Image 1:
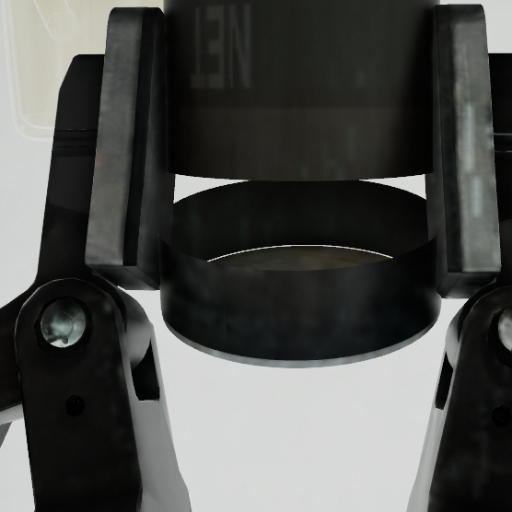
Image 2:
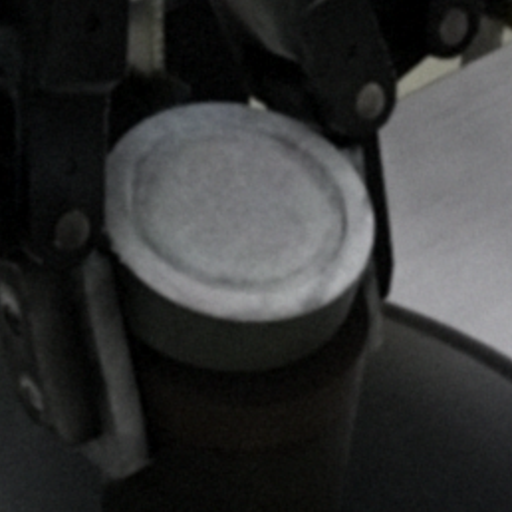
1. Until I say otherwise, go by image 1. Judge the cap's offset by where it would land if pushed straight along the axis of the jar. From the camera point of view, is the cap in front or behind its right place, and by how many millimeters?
In front, 4.1 mm
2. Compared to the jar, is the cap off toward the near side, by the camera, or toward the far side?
Toward the near side, 4.1 mm.
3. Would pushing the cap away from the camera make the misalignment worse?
No
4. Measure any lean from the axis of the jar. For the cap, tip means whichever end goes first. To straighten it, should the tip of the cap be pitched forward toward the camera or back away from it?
The tip should be pitched back away from the camera.
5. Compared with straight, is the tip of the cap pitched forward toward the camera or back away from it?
The tip is pitched forward toward the camera.
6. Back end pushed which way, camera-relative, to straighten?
Toward the camera.
